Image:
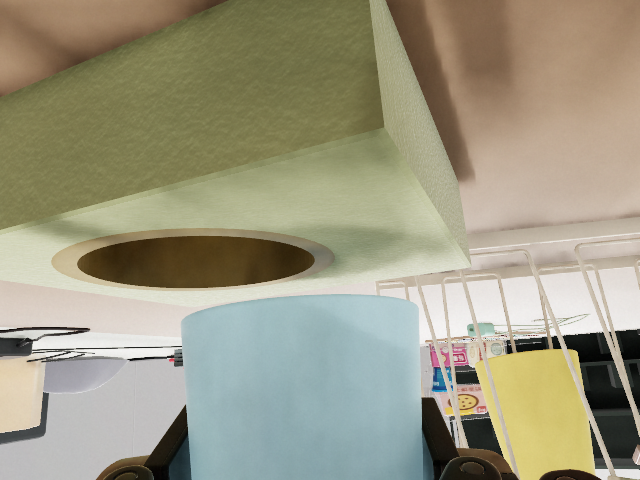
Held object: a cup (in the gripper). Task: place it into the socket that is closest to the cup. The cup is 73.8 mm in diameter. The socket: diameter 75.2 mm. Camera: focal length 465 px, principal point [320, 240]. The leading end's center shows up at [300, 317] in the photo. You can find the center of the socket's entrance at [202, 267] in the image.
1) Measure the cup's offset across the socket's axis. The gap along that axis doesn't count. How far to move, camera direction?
7 mm away from the camera.
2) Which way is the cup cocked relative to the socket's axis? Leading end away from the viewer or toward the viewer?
away
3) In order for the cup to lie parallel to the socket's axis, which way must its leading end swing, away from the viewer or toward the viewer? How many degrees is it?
toward, 3°
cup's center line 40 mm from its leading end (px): [308, 455]
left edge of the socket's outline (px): [82, 272]
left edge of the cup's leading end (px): [180, 323]
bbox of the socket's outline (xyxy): [77, 235, 314, 288]
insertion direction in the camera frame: [-0.07, -0.96, 0.27]
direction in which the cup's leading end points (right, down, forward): [-0.07, -0.95, 0.31]
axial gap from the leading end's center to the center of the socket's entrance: 19 mm
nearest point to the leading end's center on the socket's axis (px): [202, 325]
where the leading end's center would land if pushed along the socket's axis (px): [297, 259]
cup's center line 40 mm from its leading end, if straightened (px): [308, 454]
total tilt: 3°
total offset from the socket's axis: 32 mm
